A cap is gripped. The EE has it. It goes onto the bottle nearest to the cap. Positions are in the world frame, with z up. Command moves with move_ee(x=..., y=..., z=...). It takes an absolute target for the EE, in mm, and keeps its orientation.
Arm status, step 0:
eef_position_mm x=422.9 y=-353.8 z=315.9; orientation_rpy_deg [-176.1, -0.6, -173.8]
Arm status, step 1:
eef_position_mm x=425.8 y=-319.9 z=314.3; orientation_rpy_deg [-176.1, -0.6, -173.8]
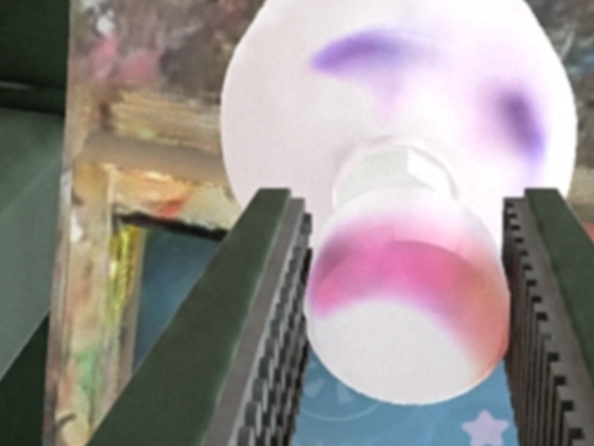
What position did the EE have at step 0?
x=422.9 y=-353.8 z=315.9

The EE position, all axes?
x=425.8 y=-319.9 z=314.3

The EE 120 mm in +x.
move_ee(x=545.8, y=-319.9, z=314.3)
